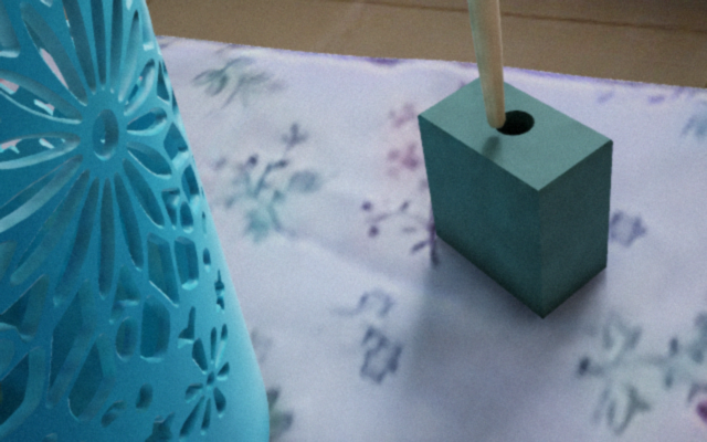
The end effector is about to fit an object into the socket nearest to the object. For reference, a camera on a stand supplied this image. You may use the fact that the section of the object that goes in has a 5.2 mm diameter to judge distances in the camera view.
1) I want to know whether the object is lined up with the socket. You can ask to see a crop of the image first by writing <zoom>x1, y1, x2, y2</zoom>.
<zoom>420, 0, 650, 230</zoom>
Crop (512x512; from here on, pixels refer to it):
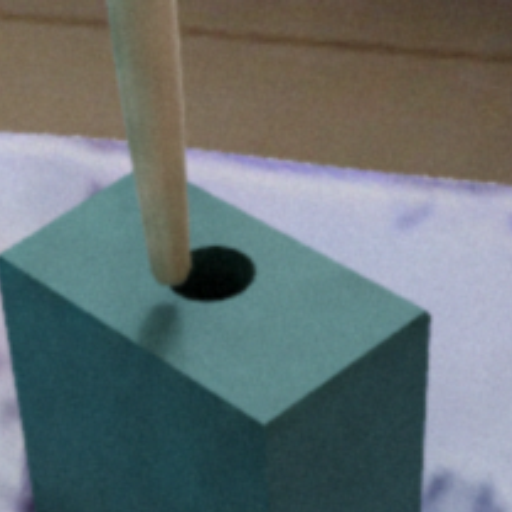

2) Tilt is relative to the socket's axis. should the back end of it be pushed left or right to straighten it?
right

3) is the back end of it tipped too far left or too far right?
left

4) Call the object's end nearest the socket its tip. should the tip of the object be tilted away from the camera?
yes

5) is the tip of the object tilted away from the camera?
no

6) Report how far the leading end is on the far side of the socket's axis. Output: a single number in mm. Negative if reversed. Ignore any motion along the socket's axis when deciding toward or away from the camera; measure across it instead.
-2.7

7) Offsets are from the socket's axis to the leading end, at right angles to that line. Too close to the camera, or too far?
Too close.

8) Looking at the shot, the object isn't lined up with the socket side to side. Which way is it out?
Left

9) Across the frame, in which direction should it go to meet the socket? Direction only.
right

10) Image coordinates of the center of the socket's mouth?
(210, 273)

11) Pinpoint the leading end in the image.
(171, 277)

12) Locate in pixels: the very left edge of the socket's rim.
(166, 277)

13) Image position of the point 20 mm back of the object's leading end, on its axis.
(150, 82)

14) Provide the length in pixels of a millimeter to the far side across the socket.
6.7

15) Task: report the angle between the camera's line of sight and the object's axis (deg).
58°

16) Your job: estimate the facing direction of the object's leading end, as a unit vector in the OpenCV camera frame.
[0.20, 0.77, 0.60]

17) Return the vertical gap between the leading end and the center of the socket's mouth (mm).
2.1 mm

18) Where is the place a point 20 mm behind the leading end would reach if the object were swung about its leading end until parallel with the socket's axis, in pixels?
(157, 95)

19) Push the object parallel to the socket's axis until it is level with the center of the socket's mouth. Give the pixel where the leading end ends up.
(172, 295)
